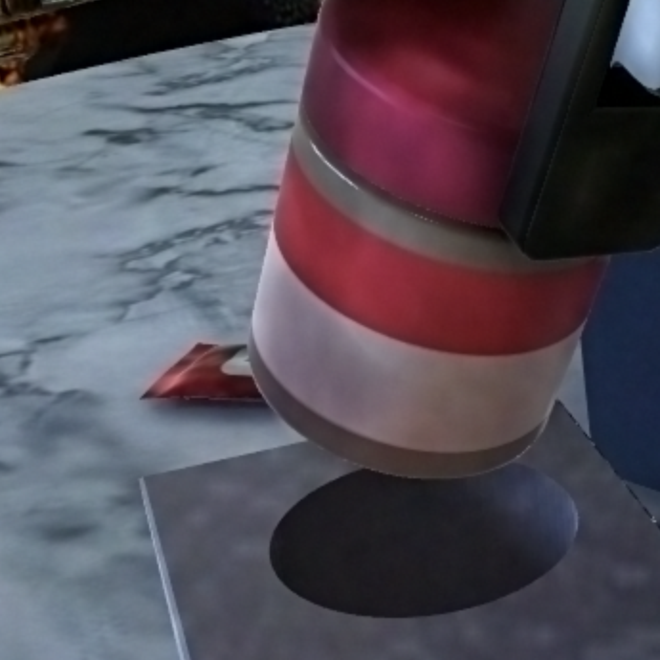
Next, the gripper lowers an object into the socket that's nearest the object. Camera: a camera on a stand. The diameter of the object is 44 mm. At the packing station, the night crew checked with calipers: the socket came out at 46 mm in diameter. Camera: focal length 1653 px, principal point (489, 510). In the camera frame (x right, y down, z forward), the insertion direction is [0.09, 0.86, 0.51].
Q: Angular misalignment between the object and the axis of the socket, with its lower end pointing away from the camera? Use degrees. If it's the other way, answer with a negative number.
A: 14
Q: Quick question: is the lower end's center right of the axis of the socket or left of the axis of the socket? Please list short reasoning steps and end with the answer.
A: Lower end at (397, 382), socket at (423, 529)
Gap along the axis ≈ 23.6 mm
Pushed straight in, it lands at (416, 524)
Its miss has a component of 6.2 px left
Scale that way ≈ 6.72 px/mm
Offset = 6.2 / 6.72 = 0.9 mm
Final answer: Left
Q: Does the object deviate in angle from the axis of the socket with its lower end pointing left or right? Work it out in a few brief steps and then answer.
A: Lower end at (397, 382)
50 mm back along its center line: (489, 71)
If it were straight, that would be at (350, 29)
The difference has a component of 129.9 px right
At about 8.02 px/mm, that's 129.9 / 8.02 = 16.2 mm
Its top leans asin(16.2 / 50) = 19° that way, so its lower end points left
Final answer: Left
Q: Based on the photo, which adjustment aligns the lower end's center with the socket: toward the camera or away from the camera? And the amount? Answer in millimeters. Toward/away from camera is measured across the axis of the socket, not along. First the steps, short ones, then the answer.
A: Lower end at (397, 382), socket at (423, 529)
Gap along the axis ≈ 23.6 mm
Pushed straight in, it lands at (416, 524)
Its miss has a component of 6.7 px away from the camera
Scale that way ≈ 3.44 px/mm
Offset = 6.7 / 3.44 = 1.9 mm
Final answer: 1.9 mm toward
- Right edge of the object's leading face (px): (541, 401)
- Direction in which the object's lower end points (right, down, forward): [-0.26, 0.71, 0.65]
